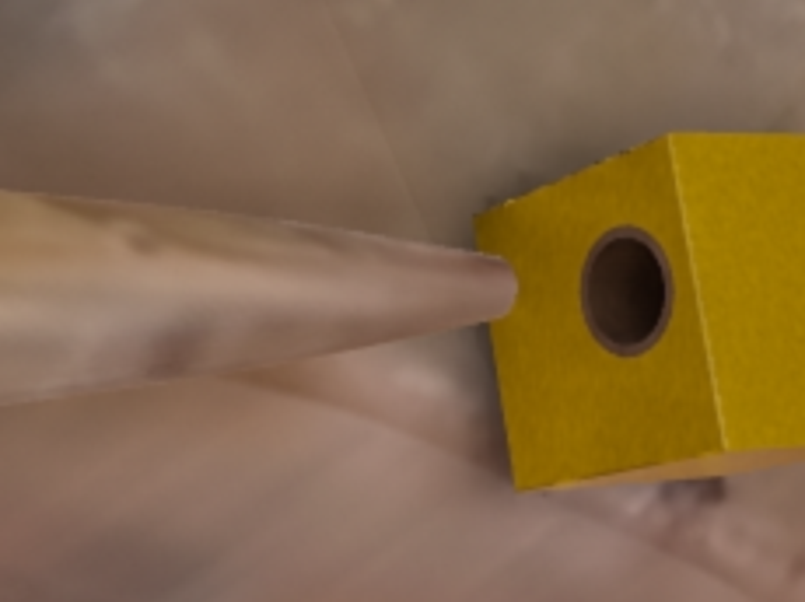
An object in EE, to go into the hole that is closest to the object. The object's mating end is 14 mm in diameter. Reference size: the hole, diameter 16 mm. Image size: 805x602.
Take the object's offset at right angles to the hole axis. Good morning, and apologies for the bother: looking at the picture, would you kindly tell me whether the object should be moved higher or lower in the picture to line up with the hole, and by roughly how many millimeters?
Lower, by 1 mm

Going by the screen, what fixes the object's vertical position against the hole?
Bring it lower

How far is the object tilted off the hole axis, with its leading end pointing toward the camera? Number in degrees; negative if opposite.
+1

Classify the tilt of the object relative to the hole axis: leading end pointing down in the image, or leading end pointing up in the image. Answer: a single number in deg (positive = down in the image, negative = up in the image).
0

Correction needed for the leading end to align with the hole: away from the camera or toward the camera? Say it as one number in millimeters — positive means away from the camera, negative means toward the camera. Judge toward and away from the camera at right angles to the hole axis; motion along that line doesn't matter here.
+7

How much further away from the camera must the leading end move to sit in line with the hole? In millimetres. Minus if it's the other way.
+7

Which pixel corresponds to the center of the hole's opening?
(625,291)

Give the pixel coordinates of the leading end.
(508,287)

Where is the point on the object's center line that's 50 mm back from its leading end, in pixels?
(185,293)

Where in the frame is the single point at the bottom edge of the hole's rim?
(626,345)

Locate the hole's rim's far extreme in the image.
(587,292)

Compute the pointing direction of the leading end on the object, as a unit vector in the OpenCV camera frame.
[0.93, -0.02, 0.38]

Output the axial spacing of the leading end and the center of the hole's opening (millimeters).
27 mm

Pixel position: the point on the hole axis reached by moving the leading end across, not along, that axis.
(475,295)

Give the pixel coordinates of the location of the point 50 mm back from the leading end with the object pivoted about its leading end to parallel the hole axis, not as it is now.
(189,294)

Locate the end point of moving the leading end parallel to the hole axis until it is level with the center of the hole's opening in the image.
(661,283)
